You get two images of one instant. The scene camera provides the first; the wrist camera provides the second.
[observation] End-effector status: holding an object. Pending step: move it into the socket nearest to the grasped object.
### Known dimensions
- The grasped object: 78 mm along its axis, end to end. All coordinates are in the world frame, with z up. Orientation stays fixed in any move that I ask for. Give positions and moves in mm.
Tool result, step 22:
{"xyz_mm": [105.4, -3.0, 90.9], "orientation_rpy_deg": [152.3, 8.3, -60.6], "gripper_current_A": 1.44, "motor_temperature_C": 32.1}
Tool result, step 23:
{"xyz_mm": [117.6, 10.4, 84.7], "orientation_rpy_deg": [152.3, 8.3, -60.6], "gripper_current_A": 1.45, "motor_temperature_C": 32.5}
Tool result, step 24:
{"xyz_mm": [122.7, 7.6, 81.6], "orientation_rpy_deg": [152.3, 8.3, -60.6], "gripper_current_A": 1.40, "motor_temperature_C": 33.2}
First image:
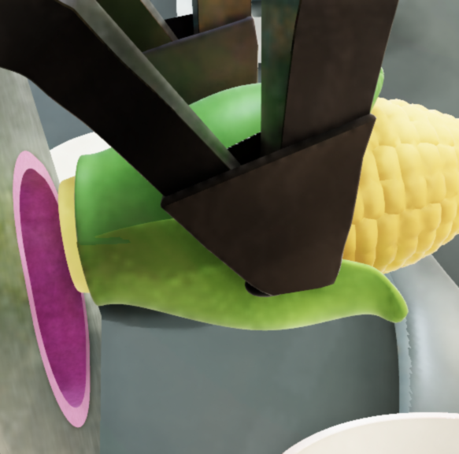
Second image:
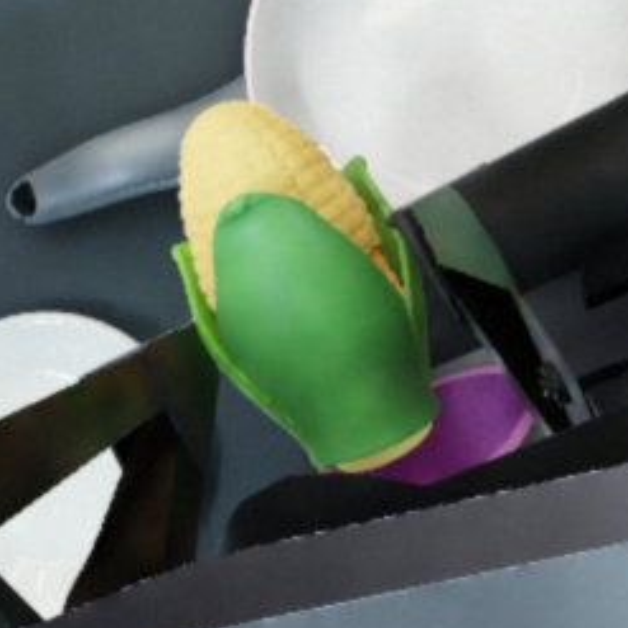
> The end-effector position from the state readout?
[122.7, 7.6, 81.6]
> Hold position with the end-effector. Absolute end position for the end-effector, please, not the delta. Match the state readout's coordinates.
[122.7, 7.6, 81.6]
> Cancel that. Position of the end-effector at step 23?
[117.6, 10.4, 84.7]
